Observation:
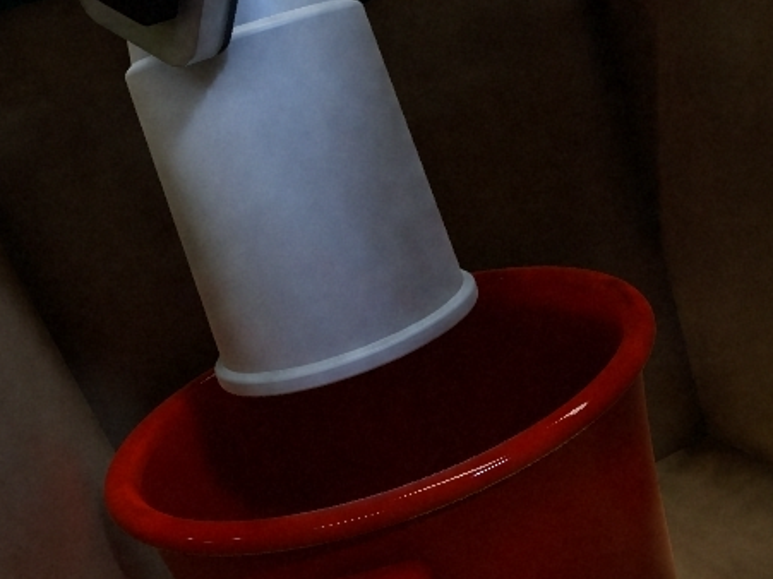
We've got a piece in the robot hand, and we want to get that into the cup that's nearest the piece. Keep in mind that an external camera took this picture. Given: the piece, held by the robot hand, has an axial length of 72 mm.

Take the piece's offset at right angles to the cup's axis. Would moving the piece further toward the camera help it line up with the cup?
Yes

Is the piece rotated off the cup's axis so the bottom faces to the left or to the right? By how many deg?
1 deg right

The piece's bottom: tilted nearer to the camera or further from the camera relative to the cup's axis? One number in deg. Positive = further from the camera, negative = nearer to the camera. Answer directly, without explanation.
-1

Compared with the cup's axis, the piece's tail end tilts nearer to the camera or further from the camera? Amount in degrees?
1 deg further

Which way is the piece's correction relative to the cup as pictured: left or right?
Right

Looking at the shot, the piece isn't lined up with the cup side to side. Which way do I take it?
Right

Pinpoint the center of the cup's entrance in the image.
(378,369)

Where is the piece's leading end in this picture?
(352,338)

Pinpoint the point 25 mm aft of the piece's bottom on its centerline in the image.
(303,200)

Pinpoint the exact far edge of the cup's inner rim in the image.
(355,305)

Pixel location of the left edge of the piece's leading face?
(222,385)

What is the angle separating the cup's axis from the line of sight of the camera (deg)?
70

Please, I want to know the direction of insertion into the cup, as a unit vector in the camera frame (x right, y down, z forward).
[0.28, 0.93, 0.24]

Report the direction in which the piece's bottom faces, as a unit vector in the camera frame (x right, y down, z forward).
[0.29, 0.93, 0.22]

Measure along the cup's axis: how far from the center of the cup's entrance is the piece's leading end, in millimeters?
4.2 mm

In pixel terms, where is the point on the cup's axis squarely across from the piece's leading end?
(370,346)

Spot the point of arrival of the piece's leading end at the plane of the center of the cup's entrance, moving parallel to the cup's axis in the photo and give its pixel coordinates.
(359,361)
